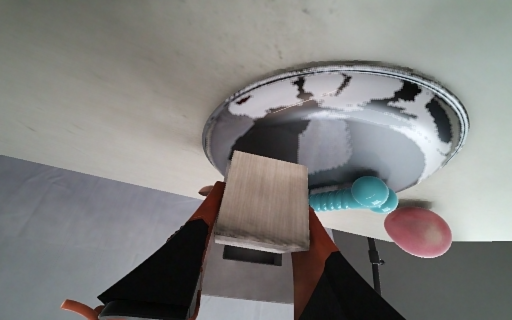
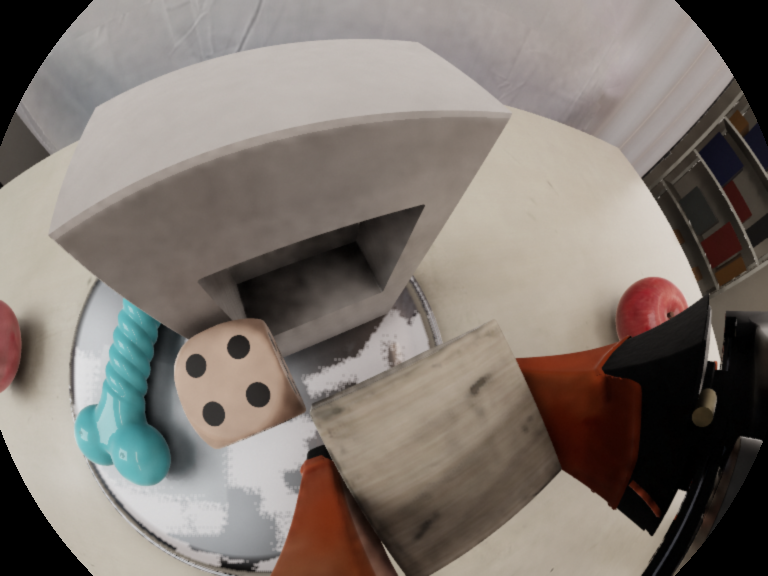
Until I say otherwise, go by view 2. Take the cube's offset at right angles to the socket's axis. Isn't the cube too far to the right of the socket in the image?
Yes
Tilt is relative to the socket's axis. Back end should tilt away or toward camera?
toward
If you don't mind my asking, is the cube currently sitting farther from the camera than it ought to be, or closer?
farther
